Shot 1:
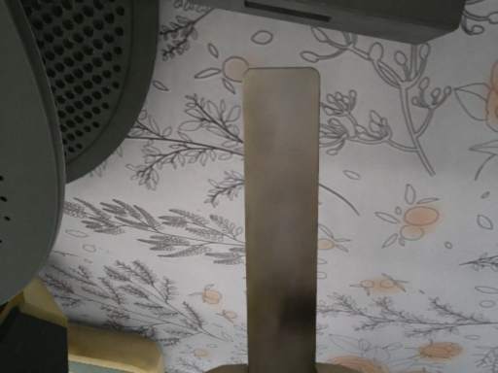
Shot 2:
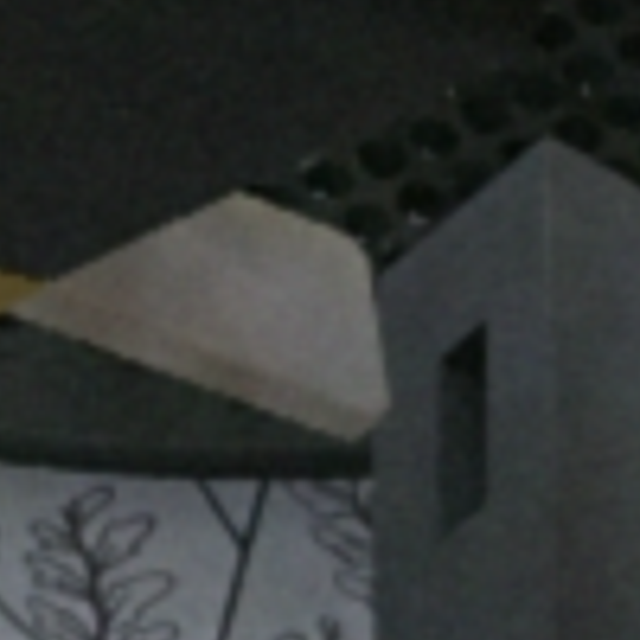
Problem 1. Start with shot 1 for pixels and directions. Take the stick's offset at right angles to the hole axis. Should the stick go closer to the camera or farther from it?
Farther
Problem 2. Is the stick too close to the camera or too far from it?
Too close
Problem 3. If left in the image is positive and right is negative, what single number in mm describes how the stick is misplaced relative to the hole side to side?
-1 mm
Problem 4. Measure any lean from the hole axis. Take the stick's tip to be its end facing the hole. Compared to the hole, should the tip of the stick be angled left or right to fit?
Right.
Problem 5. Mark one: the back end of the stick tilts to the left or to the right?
right
